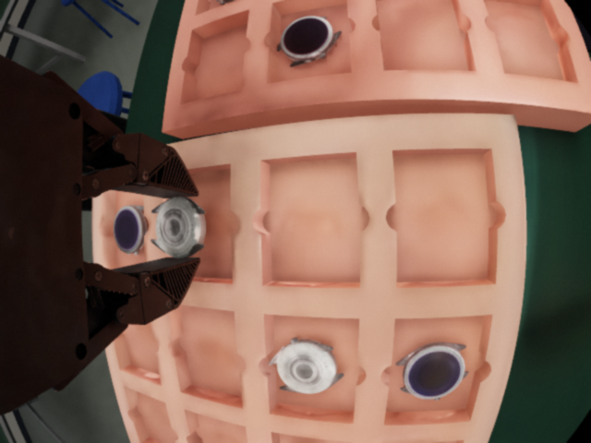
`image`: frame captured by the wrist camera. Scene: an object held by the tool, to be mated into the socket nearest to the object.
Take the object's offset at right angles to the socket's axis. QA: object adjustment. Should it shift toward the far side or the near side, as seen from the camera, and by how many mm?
Near side, 8.0 mm
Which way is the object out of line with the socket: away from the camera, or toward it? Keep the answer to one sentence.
It is out of line away from the camera.
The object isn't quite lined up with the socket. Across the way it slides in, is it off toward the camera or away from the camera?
away
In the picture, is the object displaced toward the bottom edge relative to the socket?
Yes
